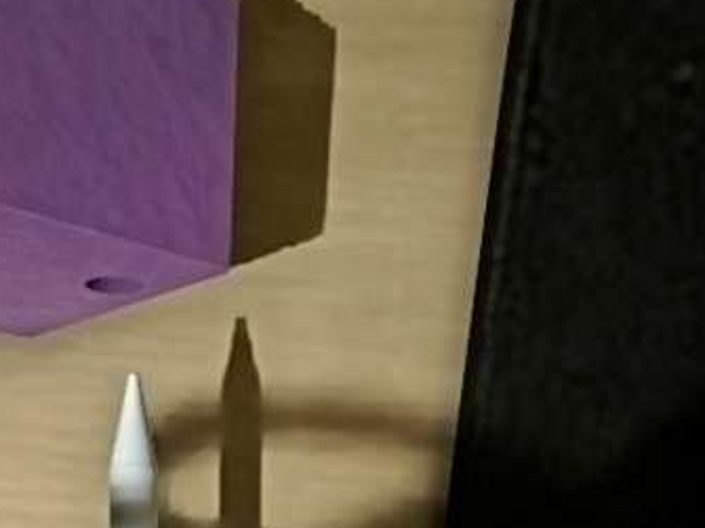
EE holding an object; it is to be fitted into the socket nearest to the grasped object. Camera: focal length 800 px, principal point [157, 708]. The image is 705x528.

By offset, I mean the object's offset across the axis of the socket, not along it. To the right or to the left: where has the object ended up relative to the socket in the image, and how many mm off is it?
To the right, 3.6 mm
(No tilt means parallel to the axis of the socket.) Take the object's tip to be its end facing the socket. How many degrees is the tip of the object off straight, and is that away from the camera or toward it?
4°, away from the camera
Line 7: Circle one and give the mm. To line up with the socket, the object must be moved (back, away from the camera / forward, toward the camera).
Back, away from the camera, 5.6 mm
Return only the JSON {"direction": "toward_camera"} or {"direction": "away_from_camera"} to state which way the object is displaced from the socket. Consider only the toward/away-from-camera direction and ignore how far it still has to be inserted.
{"direction": "toward_camera"}
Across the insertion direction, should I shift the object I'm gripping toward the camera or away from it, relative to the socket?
I should shift it away from the camera.
